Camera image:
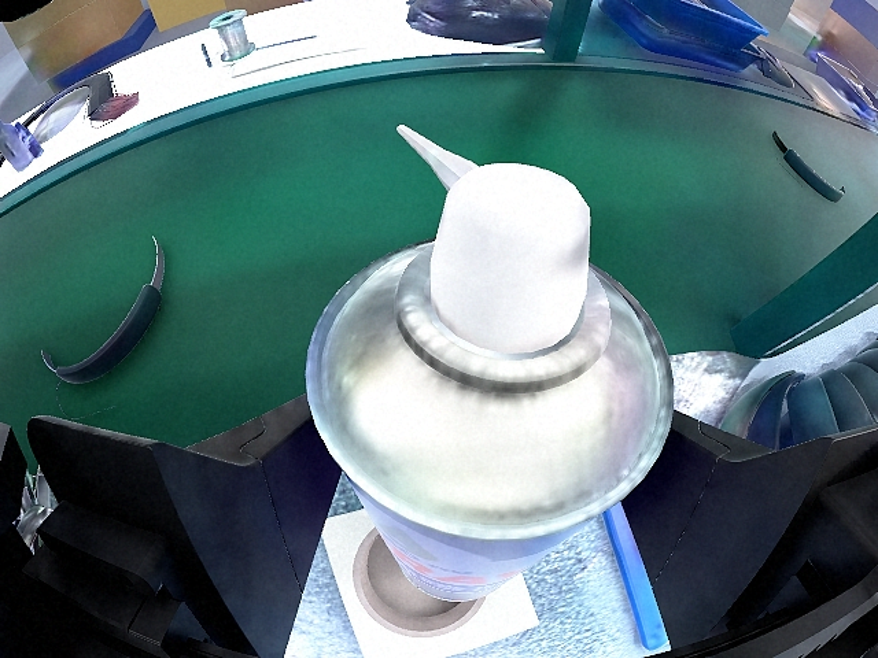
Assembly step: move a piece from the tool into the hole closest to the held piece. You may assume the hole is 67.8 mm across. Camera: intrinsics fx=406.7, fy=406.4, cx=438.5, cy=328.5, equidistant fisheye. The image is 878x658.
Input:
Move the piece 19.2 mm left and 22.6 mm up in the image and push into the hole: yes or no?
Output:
No. That move goes the wrong way. Tilt the piece's back end 17.9° down in the image, pivoting on its leading end. Move the piece 19.2 mm left and 22.6 mm down in the image. Then guide it straight in.
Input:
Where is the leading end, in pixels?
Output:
(458, 539)
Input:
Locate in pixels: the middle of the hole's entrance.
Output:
(421, 576)
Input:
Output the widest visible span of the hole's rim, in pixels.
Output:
123
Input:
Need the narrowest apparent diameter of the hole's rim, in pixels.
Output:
113
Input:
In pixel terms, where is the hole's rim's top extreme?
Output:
(421, 517)
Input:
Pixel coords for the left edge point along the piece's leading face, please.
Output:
(394, 540)
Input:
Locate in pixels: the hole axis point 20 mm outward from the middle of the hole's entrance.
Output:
(421, 583)
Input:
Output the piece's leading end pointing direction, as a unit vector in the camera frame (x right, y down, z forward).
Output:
[0.00, 0.66, 0.75]
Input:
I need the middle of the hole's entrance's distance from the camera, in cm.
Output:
23.7 cm
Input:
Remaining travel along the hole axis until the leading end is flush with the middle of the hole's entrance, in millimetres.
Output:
Unclear when looking along the axis: probably 9 to 34 mm. A look from the side would settle it.
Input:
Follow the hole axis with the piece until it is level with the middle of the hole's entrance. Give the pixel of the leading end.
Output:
(456, 537)
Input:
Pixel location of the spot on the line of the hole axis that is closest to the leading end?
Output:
(421, 580)
